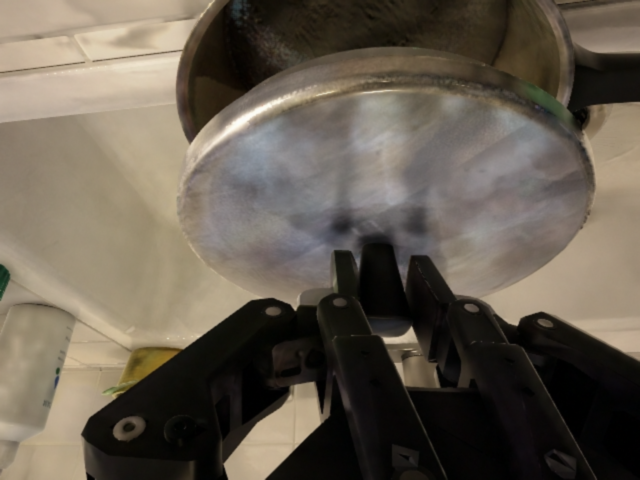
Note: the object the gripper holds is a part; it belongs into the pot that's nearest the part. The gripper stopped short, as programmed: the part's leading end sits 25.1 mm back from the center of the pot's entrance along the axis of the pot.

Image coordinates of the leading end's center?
(374, 193)
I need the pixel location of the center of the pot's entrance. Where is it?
(367, 130)
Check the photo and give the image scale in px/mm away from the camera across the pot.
1.6
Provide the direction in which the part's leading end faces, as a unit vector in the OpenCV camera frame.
[0.02, -0.85, 0.53]
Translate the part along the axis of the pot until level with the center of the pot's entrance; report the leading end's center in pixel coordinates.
(371, 148)
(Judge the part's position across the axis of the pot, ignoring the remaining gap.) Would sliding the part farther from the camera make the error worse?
Yes
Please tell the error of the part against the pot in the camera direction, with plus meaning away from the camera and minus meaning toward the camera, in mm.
+11.1 mm
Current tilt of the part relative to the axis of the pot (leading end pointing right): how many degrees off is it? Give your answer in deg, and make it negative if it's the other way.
0
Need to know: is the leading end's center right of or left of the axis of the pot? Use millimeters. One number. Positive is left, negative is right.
-1.2
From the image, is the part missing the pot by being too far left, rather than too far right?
No
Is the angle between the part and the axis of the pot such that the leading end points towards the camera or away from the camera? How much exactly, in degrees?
Away, 1°
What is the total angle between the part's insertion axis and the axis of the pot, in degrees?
1°
